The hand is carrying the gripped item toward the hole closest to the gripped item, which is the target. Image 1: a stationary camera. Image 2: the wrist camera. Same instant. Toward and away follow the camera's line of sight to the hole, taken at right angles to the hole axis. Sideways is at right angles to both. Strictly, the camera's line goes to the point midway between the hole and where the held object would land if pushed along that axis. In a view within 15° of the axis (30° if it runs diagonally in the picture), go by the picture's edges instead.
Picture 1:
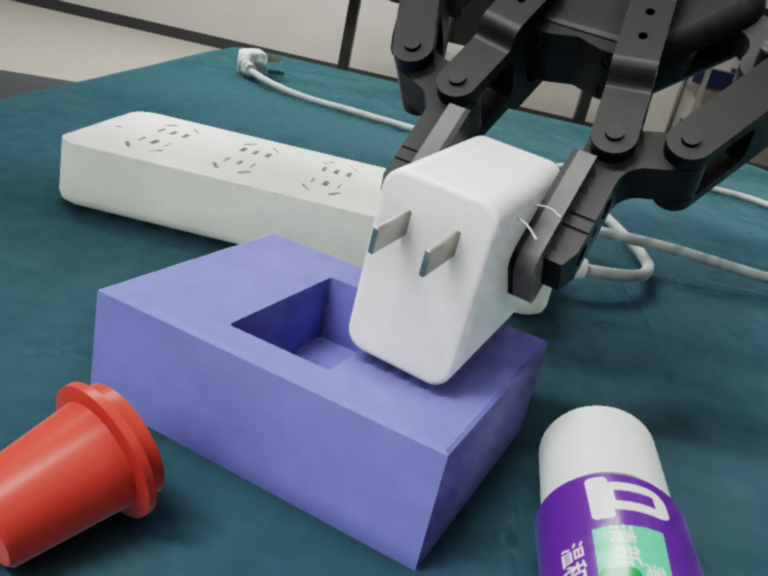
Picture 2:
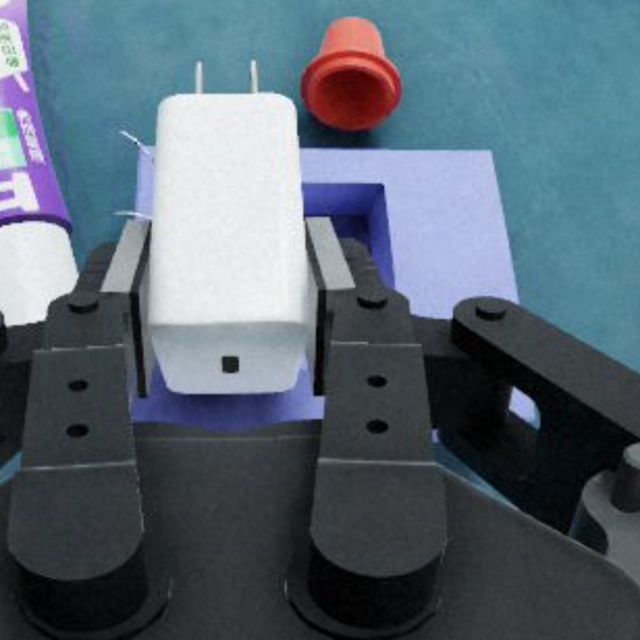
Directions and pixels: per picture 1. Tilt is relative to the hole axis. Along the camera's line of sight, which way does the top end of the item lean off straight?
Toward the camera
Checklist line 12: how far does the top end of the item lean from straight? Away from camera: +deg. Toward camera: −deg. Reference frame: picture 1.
-5°
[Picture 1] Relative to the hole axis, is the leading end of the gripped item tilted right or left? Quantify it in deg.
1° left
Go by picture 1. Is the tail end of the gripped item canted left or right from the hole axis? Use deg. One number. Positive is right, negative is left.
+1
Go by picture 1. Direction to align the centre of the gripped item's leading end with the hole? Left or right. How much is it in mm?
29.3 mm left
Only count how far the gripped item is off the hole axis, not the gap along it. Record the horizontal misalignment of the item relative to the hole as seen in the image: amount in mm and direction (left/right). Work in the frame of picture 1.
29.3 mm right
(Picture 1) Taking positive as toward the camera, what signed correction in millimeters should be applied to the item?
-3.2 mm
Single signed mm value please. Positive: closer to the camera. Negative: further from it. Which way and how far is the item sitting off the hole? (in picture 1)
3.2
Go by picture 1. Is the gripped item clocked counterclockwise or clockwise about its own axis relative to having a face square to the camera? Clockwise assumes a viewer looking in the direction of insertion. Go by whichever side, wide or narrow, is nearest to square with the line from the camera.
clockwise
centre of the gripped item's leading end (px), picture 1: (434, 330)
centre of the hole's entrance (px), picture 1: (330, 317)
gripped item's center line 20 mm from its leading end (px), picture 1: (453, 268)
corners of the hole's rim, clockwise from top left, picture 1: (228, 324), (331, 277), (417, 312), (329, 370)
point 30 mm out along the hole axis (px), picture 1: (350, 218)
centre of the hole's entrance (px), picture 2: (336, 271)
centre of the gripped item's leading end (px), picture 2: (230, 296)
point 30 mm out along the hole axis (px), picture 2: (360, 226)
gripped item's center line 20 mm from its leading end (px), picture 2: (229, 262)
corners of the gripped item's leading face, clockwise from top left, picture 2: (180, 208), (278, 207), (286, 393), (176, 394)
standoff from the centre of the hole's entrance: 4.8 mm
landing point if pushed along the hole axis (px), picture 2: (229, 302)
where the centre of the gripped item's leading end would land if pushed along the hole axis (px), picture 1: (430, 345)
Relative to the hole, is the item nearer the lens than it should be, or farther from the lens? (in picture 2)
Nearer
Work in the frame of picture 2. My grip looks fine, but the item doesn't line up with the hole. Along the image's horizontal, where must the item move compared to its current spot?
To the right of it.
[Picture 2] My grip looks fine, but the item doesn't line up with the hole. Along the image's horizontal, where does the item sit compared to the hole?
To the left of it.
